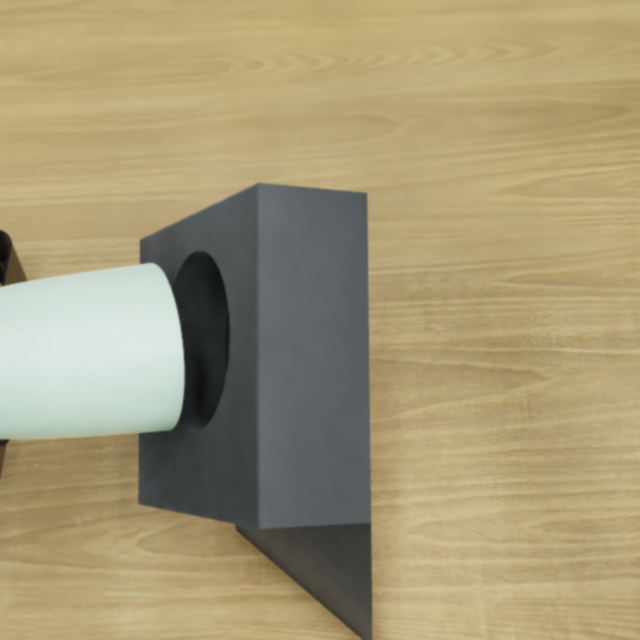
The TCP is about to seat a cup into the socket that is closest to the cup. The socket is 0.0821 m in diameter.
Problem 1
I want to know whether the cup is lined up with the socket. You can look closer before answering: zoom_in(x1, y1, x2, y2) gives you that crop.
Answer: zoom_in(0, 170, 340, 510)
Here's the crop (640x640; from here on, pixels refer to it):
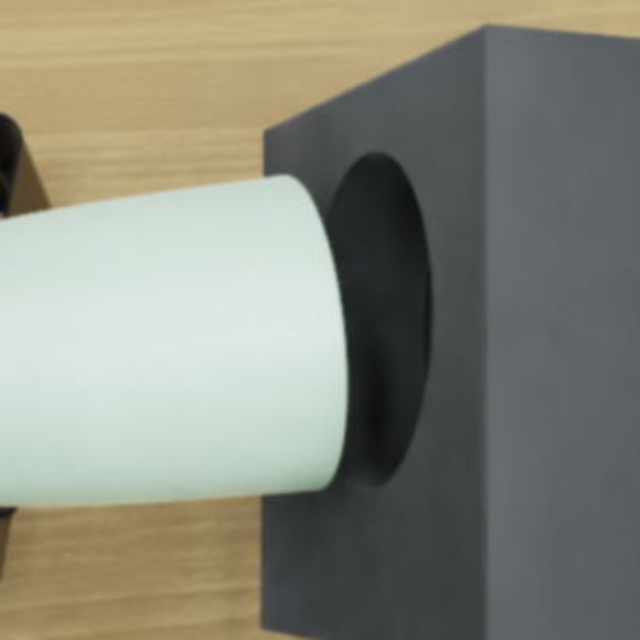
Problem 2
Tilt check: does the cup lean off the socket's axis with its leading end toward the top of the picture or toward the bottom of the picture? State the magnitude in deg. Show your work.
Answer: Leading end at (301, 331)
50 mm back along its center line: (96, 353)
If it were straight, that would be at (98, 327)
The difference has a component of 27.0 px toward the bottom of the picture
At about 4.22 px/mm, that's 27.0 / 4.22 = 6.4 mm
Its tail end leans asin(6.4 / 50) = 7° that way, so its leading end points toward the top of the picture
So: 7° up
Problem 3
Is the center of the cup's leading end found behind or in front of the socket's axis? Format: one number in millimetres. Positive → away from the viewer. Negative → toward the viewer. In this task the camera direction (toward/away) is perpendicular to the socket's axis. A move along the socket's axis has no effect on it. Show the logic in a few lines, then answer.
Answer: Leading end at (301, 331), socket at (367, 320)
Gap along the axis ≈ 8.2 mm
Pushed straight in, it lands at (332, 332)
Its miss has a component of 34.4 px away from the viewer
Scale that way ≈ 1.4 px/mm
Offset = 34.4 / 1.4 = 24.6 mm
So: +24.6
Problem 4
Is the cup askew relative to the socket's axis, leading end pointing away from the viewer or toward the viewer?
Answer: toward
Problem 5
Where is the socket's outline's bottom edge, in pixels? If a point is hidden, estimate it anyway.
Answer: (362, 493)
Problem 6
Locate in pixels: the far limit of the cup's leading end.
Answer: (262, 329)
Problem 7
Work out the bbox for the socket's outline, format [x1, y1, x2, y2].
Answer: [311, 152, 432, 491]
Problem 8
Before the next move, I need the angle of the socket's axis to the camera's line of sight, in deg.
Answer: 70
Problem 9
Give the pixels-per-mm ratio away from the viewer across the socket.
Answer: 1.5
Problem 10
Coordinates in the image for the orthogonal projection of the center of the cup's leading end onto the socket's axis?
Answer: (334, 319)
